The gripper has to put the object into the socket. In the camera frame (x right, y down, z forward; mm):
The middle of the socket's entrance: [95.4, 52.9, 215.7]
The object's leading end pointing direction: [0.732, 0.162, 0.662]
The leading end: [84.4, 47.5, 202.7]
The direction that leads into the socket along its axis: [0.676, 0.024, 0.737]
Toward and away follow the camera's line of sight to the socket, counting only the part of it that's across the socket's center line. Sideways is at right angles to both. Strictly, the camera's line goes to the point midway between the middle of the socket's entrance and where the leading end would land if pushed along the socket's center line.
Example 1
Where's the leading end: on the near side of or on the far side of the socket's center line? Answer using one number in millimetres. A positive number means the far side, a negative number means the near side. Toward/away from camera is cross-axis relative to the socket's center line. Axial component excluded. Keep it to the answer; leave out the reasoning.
-3.2
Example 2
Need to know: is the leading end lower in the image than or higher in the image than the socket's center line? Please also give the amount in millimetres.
higher, 3.8 mm
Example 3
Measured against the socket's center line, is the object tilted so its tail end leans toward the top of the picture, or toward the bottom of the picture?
up
